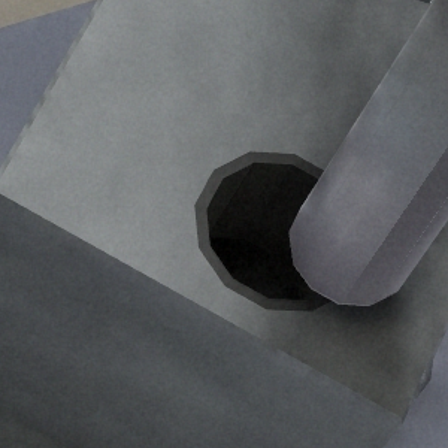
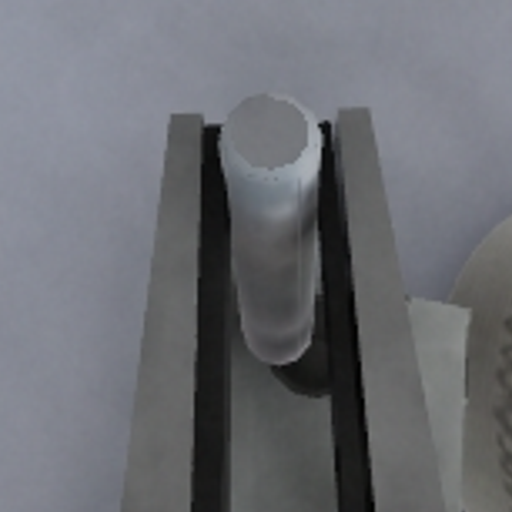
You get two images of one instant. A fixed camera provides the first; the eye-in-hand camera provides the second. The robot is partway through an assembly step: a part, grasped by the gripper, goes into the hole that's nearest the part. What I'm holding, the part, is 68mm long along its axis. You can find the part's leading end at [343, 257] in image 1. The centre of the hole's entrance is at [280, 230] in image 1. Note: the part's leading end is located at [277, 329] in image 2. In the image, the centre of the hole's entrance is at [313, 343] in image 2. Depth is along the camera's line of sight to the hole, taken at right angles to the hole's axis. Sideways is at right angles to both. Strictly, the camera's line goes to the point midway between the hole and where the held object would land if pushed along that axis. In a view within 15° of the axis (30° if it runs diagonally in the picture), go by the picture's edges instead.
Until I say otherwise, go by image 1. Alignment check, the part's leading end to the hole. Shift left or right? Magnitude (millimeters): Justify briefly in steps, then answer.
Leading end at [343, 257], hole at [280, 230]
Gap along the axis ≈ 1.7 mm
Pushed straight in, it lands at [338, 265]
Its miss has a component of 66.9 px right
Scale that way ≈ 10.65 px/mm
Offset = 66.9 / 10.65 = 6.3 mm
So: left, 6.3 mm
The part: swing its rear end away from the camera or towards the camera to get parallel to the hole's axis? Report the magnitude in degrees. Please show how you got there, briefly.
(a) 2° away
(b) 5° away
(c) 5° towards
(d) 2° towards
Leading end at [343, 257]
20 mm back along its center line: [418, 145]
If it were straight, that would be at [413, 159]
The difference has a component of 15.3 px away from the camera
At about 9.28 px/mm, that's 15.3 / 9.28 = 1.6 mm
Its rear end leans asin(1.6 / 20) = 5° that way, so its leading end points towards the camera
So: c
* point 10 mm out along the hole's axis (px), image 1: [313, 182]
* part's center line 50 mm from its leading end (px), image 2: [272, 199]
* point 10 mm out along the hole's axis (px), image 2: [315, 317]
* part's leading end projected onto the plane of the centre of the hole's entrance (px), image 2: [277, 333]
